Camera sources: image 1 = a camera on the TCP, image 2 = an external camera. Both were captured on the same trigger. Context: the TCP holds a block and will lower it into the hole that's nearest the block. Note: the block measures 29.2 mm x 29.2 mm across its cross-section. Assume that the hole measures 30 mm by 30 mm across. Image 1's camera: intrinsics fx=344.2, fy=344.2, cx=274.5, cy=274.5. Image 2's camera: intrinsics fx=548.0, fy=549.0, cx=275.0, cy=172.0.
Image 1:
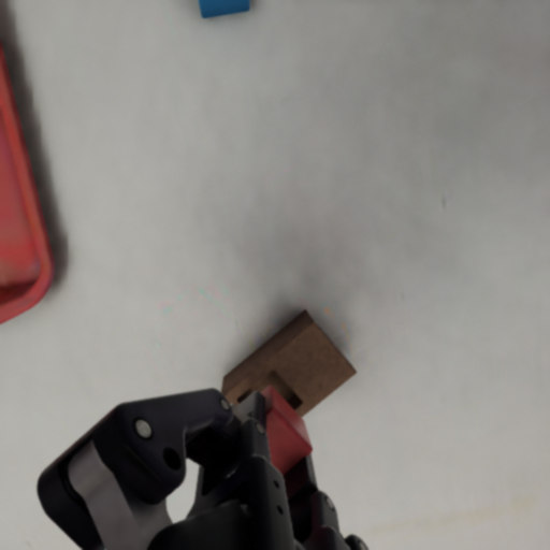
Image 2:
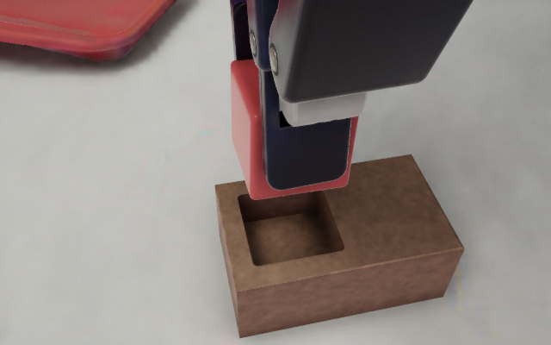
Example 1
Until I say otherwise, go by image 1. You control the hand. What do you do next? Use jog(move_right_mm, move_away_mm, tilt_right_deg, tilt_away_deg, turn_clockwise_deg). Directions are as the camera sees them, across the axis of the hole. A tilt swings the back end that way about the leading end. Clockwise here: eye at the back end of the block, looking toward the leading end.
jog(2.5, 2.7, 1, 5, 2)
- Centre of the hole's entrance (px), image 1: (270, 401)
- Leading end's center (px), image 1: (268, 419)
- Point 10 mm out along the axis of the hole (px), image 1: (271, 410)
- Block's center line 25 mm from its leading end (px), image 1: (270, 445)
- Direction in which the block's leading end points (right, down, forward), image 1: [-0.06, -0.06, 1.00]
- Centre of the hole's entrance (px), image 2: (289, 221)
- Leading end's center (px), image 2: (287, 163)
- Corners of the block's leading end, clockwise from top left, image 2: (230, 140), (318, 129), (348, 188), (250, 203)
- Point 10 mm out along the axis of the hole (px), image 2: (290, 202)
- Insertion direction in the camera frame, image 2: [-0.02, 0.69, 0.72]
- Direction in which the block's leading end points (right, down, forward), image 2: [-0.04, 0.75, 0.66]
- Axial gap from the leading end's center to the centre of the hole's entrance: 24.1 mm
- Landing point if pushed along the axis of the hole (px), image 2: (284, 213)
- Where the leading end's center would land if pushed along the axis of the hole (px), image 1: (265, 397)
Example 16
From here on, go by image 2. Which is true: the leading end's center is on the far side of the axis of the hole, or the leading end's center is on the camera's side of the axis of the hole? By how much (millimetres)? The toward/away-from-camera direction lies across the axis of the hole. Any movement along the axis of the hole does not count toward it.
Far side, 3.3 mm
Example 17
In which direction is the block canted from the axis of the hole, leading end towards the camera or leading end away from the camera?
Towards
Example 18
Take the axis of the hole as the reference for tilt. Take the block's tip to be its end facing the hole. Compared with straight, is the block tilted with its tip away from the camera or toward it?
It's tilted with its tip toward the camera.
